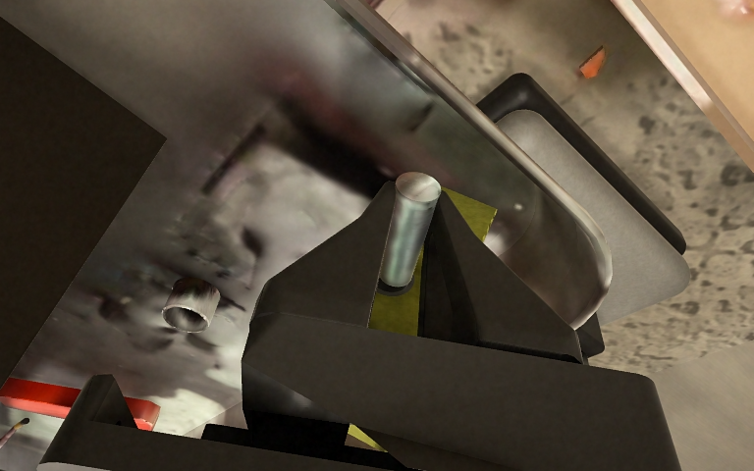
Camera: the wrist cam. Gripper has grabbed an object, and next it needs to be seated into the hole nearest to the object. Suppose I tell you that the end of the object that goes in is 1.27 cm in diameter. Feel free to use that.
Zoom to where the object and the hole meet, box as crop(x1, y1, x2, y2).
crop(300, 140, 480, 320)
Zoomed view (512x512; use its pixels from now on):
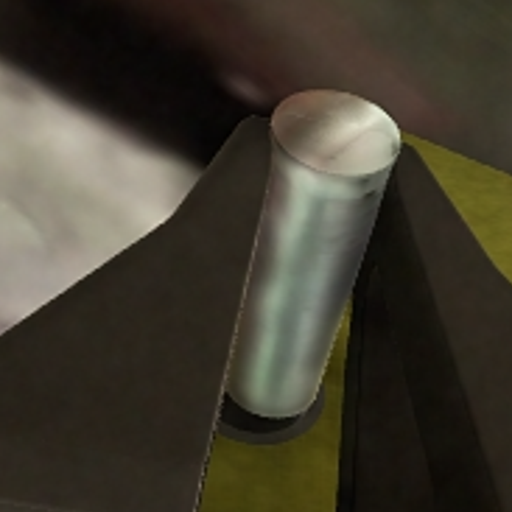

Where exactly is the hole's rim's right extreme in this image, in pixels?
x=310, y=401

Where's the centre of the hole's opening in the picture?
x=254, y=386

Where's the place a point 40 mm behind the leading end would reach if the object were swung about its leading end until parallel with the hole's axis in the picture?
x=332, y=138

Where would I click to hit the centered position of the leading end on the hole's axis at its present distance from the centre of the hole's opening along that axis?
x=256, y=376

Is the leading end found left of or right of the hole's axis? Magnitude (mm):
Right, 1.7 mm

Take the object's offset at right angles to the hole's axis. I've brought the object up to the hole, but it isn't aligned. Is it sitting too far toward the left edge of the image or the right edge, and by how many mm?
The right edge, 1.7 mm

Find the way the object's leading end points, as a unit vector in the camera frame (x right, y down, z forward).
[-0.15, 0.70, 0.70]

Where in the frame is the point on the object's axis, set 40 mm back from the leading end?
x=335, y=134

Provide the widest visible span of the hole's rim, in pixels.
115 px

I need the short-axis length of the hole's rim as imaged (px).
88 px

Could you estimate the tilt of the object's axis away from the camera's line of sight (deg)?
41.5°

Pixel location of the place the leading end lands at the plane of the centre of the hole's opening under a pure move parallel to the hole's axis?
x=266, y=393

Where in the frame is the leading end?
x=269, y=382
